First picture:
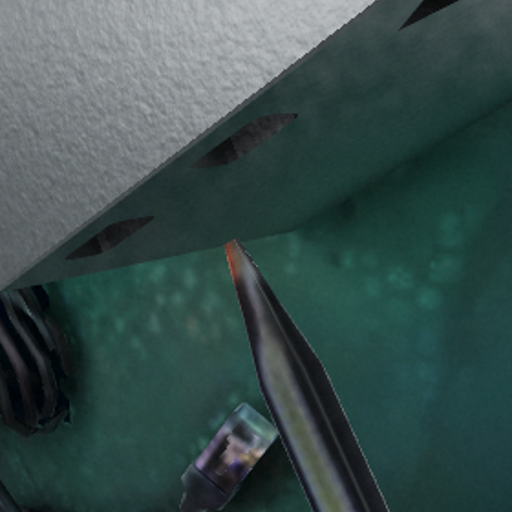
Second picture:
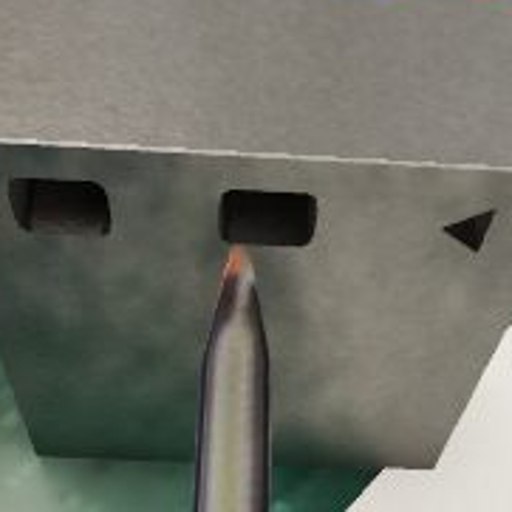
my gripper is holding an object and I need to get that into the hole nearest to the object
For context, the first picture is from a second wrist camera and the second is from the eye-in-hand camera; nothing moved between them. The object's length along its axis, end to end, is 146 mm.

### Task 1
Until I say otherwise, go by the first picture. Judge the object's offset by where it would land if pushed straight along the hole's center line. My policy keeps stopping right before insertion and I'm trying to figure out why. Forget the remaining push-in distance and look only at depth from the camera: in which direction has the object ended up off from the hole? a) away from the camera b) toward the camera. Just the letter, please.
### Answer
b
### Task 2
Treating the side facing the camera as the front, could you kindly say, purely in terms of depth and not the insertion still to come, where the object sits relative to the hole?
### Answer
In front of it
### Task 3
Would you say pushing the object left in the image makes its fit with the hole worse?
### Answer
Yes
